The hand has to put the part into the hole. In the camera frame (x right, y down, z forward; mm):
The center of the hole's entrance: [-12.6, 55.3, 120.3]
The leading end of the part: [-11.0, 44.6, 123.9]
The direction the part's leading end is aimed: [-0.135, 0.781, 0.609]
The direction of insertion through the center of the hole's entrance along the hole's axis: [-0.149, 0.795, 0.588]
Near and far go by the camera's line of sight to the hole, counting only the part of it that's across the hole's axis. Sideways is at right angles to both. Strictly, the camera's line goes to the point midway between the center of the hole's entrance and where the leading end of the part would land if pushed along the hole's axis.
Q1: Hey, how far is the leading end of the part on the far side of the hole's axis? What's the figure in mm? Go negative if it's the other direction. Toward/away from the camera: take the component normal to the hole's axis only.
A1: 9.3

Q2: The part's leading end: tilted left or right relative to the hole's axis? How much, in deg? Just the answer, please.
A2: 1° right

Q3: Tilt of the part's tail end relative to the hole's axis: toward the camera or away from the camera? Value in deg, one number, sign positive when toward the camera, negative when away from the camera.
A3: 2
